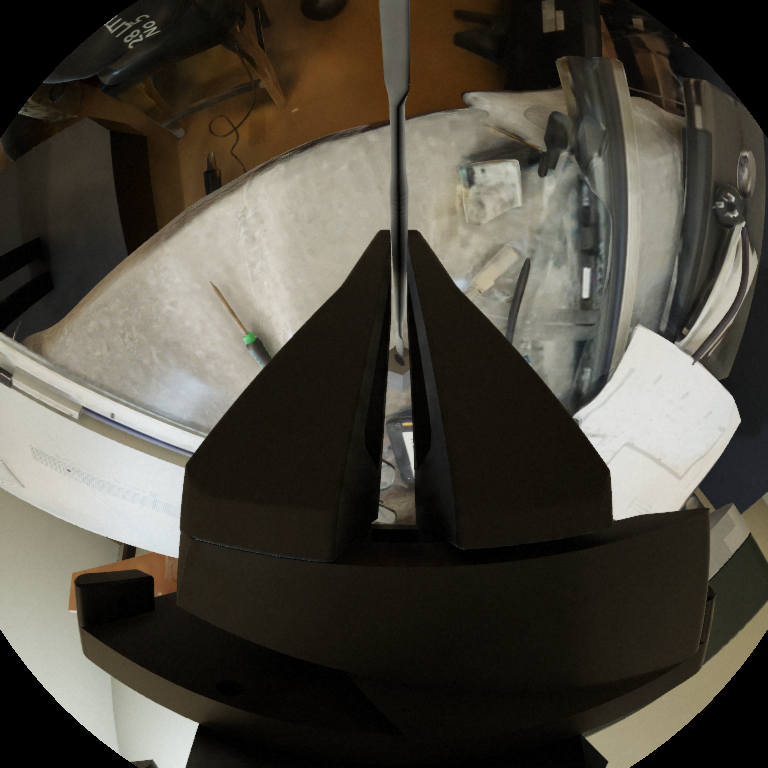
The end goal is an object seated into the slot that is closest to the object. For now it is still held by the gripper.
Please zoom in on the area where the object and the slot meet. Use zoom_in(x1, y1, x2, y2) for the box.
zoom_in(350, 320, 450, 420)
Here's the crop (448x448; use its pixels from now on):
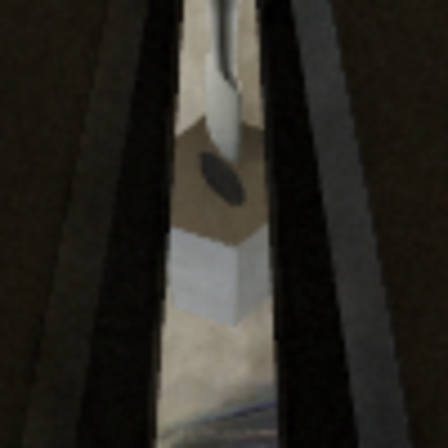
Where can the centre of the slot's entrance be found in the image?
x=221, y=178
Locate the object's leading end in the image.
x=222, y=151
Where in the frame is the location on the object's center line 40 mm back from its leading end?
x=222, y=34
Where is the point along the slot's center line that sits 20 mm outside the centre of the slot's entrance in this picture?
x=221, y=117
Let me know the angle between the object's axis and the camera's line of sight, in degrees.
17°
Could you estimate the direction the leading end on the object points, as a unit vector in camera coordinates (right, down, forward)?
[0.05, 0.20, 0.98]
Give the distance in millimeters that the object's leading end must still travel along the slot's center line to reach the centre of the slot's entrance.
0.2 mm
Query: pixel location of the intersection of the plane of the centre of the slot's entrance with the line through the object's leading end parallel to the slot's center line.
x=222, y=151
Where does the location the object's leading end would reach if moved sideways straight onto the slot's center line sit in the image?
x=221, y=178
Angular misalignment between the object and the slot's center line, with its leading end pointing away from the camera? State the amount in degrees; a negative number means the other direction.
4
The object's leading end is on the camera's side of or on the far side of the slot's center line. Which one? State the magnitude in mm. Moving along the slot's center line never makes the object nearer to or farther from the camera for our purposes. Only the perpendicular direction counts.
Far side, 3.6 mm
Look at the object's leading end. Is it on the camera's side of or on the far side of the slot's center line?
Far side
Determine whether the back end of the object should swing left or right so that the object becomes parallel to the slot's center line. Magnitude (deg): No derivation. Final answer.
0°
